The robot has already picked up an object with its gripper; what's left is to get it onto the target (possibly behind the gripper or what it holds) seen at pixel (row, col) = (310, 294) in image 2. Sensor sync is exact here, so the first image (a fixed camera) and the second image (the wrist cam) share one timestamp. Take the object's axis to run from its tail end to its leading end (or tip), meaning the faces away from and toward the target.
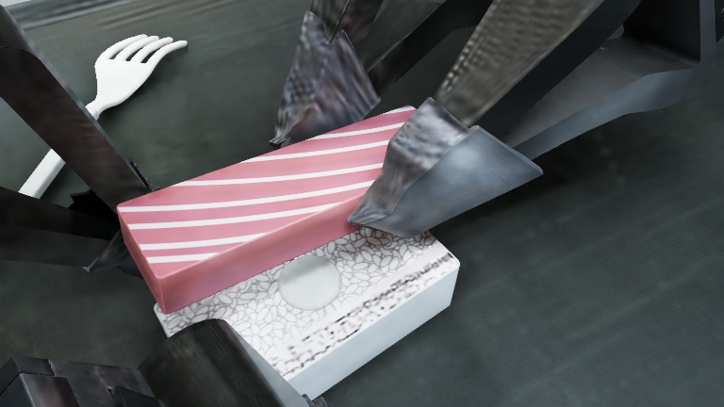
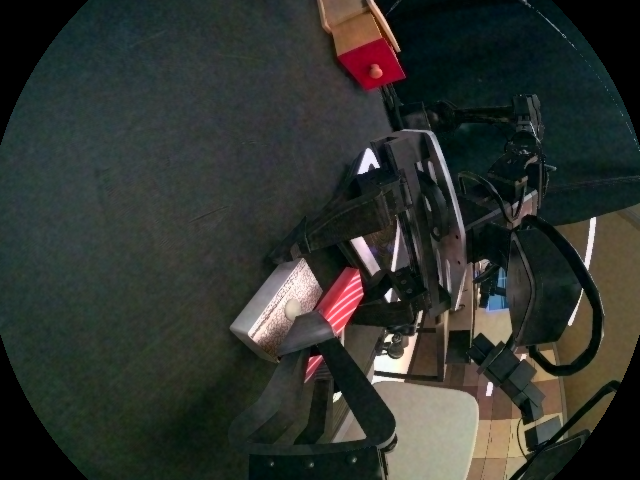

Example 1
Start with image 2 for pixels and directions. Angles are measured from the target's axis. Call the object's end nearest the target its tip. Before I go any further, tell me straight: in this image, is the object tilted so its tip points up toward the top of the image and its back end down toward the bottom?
Yes

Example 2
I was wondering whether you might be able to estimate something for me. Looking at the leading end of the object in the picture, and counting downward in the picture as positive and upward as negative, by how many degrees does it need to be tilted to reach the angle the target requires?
+12°

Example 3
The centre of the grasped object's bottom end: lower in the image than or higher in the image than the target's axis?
lower
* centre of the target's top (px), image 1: (309, 279)
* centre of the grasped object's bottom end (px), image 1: (306, 209)
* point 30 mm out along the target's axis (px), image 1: (301, 202)
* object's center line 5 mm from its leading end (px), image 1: (305, 192)
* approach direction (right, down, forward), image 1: [-0.01, 0.63, 0.77]
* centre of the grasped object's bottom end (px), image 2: (321, 319)
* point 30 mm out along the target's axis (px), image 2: (332, 313)
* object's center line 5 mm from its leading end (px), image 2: (328, 322)
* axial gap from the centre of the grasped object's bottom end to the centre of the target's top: 22.0 mm
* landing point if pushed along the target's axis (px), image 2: (294, 316)
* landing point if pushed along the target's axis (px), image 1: (311, 264)

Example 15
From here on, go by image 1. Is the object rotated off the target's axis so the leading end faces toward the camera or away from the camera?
toward

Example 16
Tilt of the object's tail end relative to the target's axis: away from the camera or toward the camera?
away

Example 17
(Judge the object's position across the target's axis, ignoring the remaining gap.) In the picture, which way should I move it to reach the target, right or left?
left

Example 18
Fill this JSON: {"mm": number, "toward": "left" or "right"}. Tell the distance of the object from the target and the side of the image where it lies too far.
{"mm": 0.9, "toward": "right"}
